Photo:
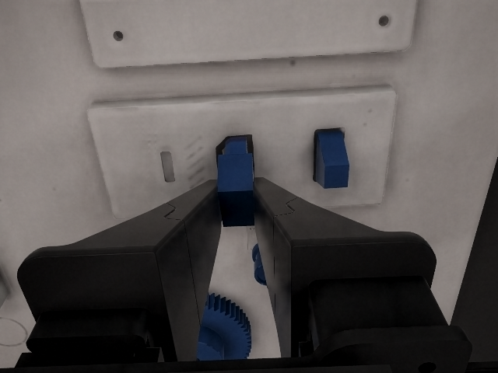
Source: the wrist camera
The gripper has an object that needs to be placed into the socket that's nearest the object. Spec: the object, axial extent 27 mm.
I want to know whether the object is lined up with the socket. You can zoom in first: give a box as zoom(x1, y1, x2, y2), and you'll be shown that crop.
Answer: zoom(150, 90, 300, 240)
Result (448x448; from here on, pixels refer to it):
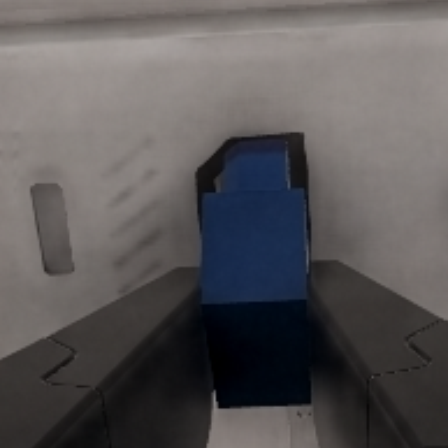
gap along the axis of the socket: 4.8 mm
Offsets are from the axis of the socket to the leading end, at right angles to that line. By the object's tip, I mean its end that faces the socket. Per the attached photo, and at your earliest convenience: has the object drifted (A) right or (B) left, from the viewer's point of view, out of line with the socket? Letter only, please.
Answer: A
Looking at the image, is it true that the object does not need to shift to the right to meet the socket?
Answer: Yes
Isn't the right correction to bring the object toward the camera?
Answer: No
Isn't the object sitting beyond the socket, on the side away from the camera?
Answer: No
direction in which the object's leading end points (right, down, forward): [-0.02, -0.78, 0.62]
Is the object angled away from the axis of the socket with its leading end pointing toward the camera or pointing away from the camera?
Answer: toward
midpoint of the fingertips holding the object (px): (268, 289)
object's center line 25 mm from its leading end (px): (260, 343)
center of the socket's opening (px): (254, 214)
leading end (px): (258, 186)
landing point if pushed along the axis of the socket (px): (258, 169)
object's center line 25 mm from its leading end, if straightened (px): (261, 288)
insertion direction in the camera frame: [-0.03, -0.52, 0.85]
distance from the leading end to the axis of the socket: 6.8 mm
